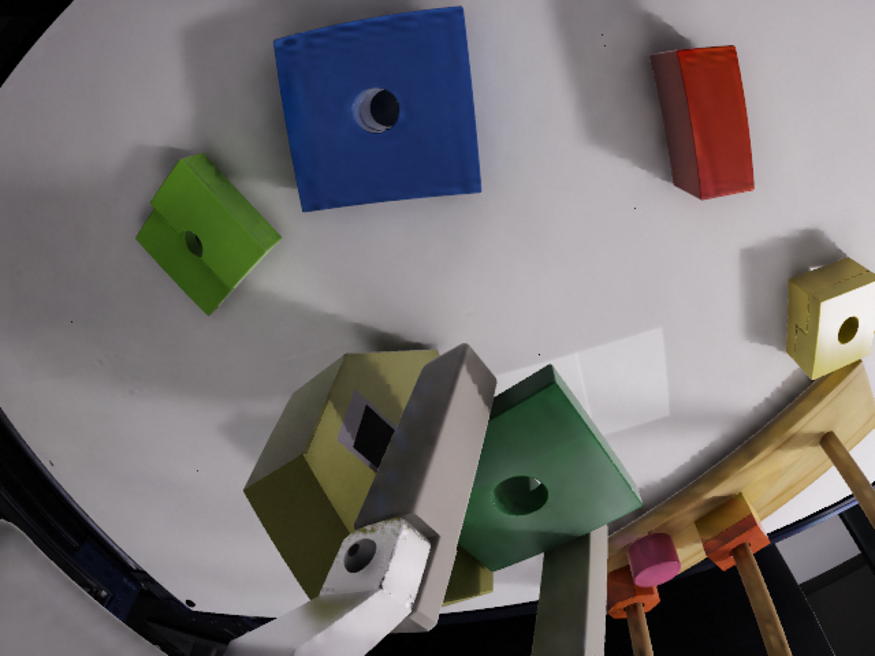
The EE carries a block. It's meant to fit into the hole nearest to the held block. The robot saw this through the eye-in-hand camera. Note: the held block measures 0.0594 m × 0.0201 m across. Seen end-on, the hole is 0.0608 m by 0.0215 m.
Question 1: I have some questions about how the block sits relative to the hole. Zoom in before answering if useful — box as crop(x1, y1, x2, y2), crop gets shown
crop(290, 250, 680, 640)
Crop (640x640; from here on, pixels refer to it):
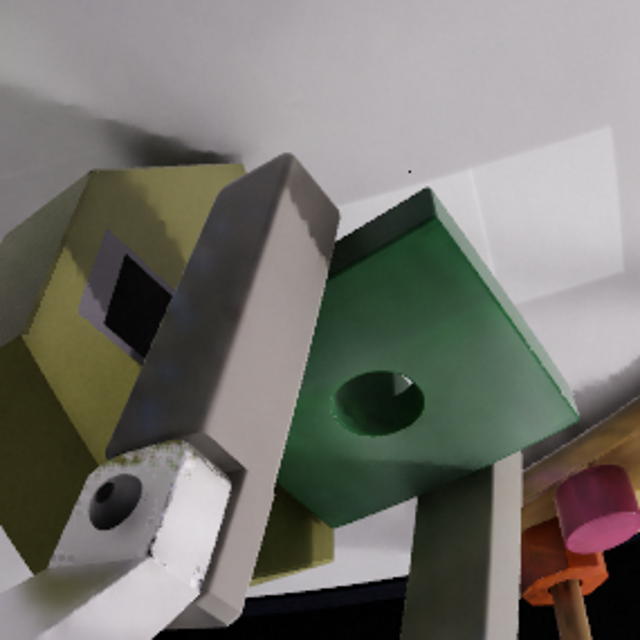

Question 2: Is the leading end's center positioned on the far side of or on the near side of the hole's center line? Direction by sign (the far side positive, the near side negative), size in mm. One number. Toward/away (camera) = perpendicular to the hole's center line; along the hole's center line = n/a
2

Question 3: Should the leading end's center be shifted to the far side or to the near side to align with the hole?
Near side

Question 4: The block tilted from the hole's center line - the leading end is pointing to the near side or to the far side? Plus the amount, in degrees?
Near side, 1 deg

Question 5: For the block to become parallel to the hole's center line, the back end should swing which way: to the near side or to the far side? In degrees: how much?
Near side, 1 deg

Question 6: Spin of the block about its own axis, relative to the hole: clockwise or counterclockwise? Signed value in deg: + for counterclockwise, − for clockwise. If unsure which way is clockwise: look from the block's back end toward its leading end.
-5

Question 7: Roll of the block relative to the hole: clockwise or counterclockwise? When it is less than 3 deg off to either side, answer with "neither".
Clockwise
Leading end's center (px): [255, 426]
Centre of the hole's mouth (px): [215, 373]
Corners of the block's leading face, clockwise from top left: [172, 307], [334, 464], [332, 530], [153, 372]
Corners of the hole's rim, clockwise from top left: [125, 253], [300, 408], [299, 480], [103, 324]
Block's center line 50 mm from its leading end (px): [464, 322]
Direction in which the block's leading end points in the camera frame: [-0.78, 0.53, 0.33]
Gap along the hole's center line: 2 mm
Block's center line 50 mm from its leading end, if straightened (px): [463, 324]
